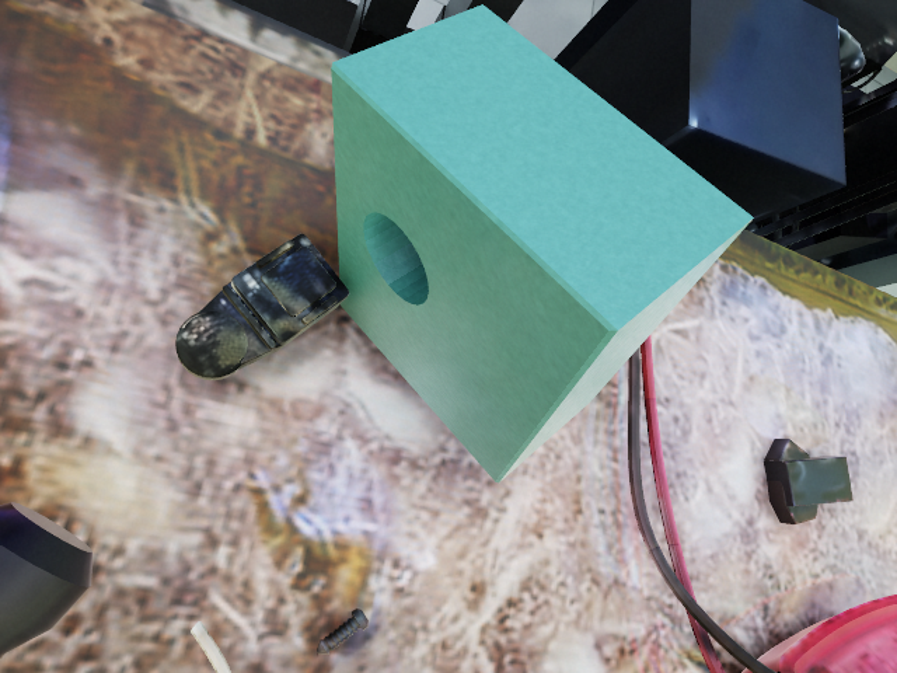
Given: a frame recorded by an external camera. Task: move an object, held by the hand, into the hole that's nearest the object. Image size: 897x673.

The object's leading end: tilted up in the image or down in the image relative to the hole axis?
up
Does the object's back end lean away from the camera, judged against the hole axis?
no
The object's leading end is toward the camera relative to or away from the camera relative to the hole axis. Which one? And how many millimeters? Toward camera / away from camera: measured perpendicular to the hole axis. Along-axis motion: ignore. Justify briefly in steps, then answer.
Leading end at (53, 527), hole at (394, 260)
Gap along the axis ≈ 71.1 mm
Pushed straight in, it lands at (420, 293)
Its miss has a component of 4.1 px toward the camera
Scale that way ≈ 2.08 px/mm
Offset = 4.1 / 2.08 = 2.0 mm
Answer: toward, 2.0 mm
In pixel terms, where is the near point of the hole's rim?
(413, 246)
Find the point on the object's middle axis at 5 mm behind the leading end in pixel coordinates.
(25, 558)
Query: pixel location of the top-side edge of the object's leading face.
(3, 497)
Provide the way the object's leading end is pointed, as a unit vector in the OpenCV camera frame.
[0.49, -0.74, 0.45]
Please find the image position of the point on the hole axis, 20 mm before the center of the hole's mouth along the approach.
(311, 309)
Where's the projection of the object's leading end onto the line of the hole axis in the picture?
(22, 480)
